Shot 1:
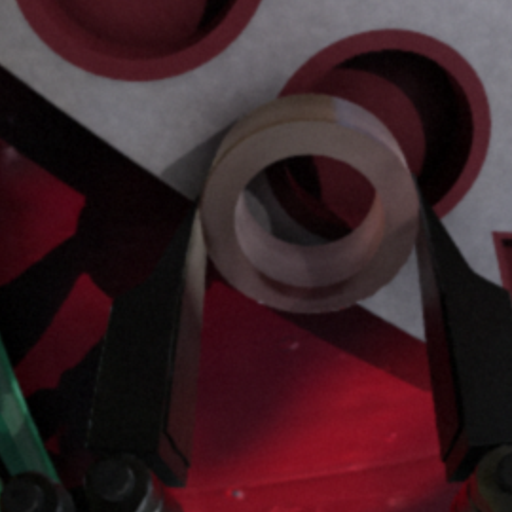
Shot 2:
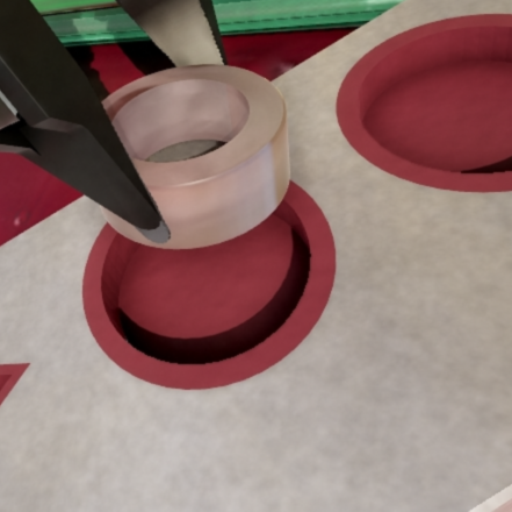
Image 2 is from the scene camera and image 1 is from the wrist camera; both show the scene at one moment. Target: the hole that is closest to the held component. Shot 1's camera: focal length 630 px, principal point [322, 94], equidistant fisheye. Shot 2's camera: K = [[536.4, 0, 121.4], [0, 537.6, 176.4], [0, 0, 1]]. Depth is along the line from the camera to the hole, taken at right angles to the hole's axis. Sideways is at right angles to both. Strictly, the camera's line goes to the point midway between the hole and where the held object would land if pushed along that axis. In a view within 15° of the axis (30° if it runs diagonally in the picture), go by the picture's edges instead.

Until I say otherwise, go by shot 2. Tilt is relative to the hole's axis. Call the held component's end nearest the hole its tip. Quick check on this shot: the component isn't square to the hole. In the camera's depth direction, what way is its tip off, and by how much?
Toward the camera, 5°
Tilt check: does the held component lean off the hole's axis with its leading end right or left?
left
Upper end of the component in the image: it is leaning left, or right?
right
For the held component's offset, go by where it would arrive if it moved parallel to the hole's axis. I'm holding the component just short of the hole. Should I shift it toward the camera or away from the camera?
I should shift it toward the camera.
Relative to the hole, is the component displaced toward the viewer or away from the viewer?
Away from the viewer
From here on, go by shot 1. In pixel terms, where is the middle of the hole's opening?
[382, 145]
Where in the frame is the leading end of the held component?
[309, 188]
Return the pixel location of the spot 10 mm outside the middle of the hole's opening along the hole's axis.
[395, 165]
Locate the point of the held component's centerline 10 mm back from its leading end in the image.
[309, 208]
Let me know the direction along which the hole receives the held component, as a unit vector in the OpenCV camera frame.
[-0.19, -0.34, 0.92]
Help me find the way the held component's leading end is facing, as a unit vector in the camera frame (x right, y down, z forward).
[-0.02, -0.27, 0.96]
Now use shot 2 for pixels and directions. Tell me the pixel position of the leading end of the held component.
[191, 178]
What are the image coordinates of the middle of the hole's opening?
[198, 260]
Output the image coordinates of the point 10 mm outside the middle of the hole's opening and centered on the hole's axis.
[184, 232]
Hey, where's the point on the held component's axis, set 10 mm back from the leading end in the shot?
[183, 143]
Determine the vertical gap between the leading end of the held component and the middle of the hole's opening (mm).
5
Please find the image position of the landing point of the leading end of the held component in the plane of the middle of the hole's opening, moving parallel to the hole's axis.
[196, 191]
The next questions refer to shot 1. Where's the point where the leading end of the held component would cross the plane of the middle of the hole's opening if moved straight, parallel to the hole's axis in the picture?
[305, 178]
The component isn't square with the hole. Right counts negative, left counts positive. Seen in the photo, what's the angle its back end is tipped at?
7°
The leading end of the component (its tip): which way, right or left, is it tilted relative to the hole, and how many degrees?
Right, 7°
